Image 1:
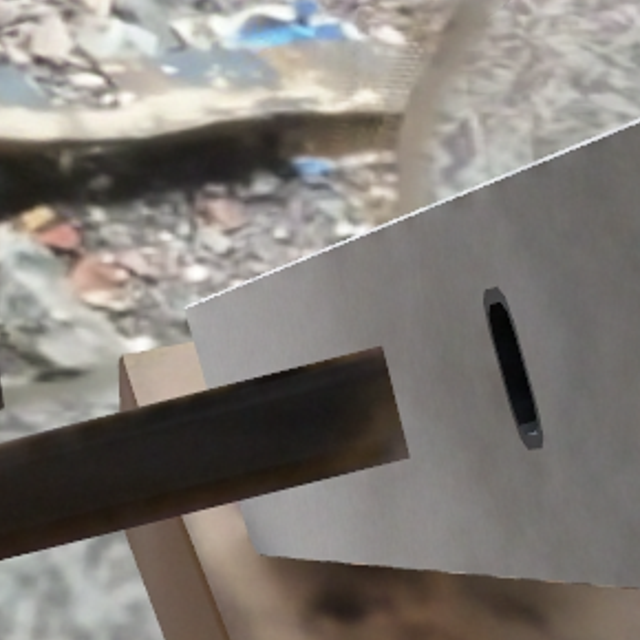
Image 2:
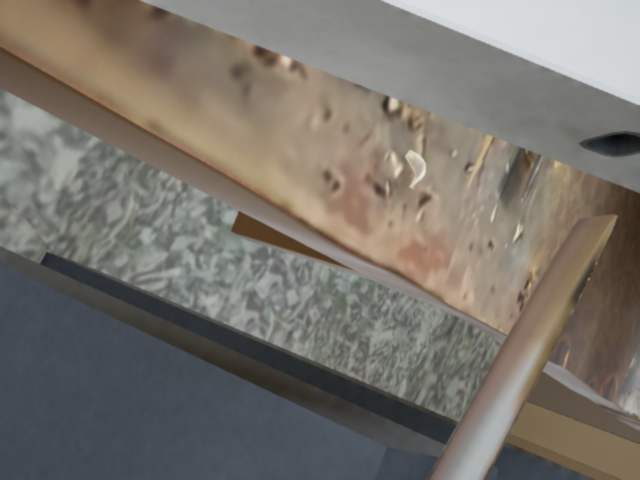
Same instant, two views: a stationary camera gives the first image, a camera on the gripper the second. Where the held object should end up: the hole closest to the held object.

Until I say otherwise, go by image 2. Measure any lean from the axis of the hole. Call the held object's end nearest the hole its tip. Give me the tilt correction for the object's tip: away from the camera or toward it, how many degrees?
Toward the camera, 7°
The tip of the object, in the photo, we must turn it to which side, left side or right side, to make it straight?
left
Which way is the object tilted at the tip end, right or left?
Right
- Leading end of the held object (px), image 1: (396, 401)
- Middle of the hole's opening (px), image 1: (512, 368)
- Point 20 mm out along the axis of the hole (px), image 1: (271, 439)
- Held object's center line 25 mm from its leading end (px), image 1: (78, 481)
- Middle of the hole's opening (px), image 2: (619, 144)
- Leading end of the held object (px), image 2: (597, 217)
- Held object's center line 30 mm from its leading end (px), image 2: (482, 429)
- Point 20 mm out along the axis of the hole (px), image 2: (572, 295)
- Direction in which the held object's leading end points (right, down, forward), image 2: [0.51, -0.85, 0.12]
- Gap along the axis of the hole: 9.8 mm
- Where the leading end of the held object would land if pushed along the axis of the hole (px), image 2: (620, 144)
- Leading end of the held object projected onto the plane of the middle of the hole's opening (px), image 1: (512, 367)
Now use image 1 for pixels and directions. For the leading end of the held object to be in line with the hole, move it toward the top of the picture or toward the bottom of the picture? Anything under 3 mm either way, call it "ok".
ok
